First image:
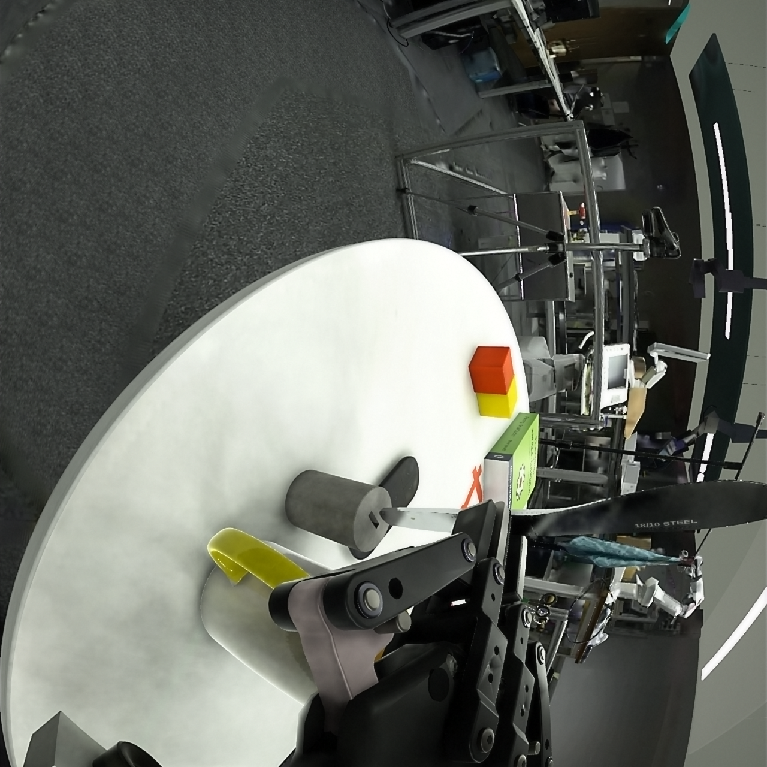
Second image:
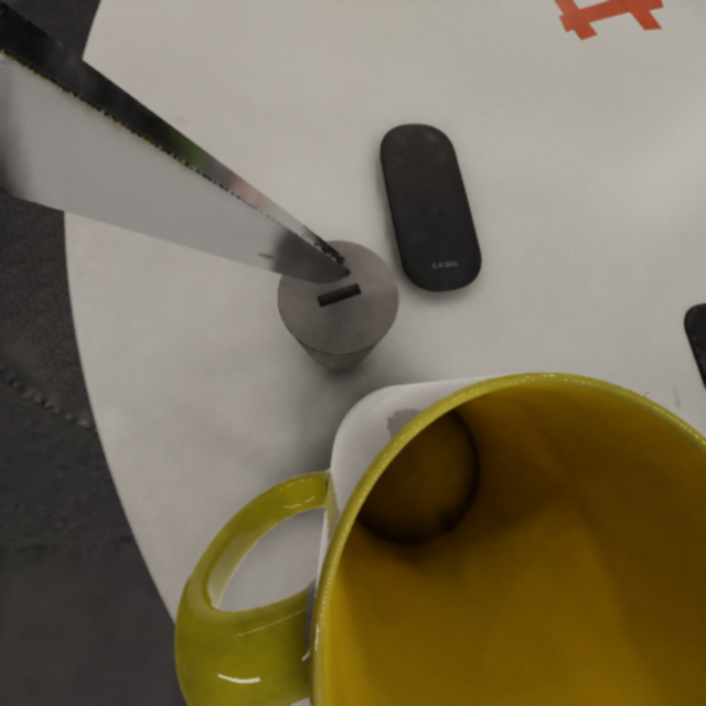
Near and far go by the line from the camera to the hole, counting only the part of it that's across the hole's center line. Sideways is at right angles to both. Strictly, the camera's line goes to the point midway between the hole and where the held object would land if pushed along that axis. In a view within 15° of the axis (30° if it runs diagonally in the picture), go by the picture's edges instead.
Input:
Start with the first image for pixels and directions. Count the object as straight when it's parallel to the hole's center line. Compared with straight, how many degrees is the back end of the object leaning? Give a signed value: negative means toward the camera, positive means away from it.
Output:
-28°

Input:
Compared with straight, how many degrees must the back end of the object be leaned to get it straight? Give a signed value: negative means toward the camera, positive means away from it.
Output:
+28°

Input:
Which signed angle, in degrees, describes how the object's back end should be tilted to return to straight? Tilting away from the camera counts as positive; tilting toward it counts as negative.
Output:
+28°

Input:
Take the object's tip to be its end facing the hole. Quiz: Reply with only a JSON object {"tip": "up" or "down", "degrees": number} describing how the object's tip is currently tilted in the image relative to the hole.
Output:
{"tip": "down", "degrees": 6}

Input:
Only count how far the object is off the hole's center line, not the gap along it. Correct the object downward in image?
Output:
Yes

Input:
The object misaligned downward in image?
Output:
No

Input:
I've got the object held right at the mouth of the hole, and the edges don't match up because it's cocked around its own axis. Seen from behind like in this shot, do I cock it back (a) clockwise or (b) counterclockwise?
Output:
b

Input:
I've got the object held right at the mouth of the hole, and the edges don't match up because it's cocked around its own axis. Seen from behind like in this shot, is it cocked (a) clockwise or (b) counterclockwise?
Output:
a

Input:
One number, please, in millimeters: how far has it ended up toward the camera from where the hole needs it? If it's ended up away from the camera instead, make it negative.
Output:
-3.7 mm
